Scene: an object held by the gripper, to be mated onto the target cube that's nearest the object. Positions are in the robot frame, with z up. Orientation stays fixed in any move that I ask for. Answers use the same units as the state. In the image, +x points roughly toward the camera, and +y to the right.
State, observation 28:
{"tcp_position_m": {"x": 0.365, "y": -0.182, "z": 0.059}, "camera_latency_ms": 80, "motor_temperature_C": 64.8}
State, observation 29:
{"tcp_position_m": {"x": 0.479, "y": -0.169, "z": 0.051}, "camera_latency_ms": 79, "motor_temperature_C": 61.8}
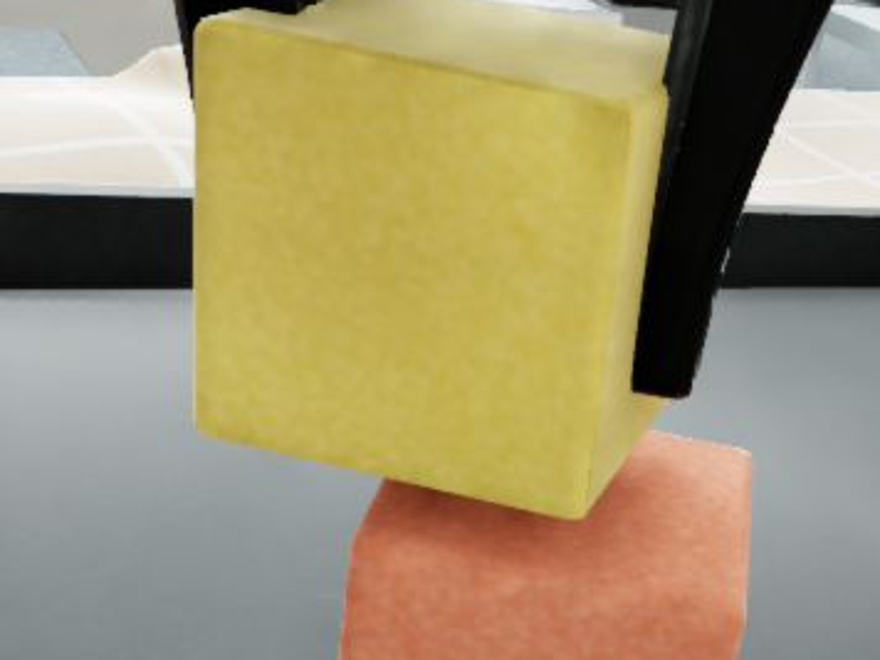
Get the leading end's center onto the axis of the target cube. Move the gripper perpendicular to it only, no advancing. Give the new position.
{"x": 0.479, "y": -0.157, "z": 0.051}
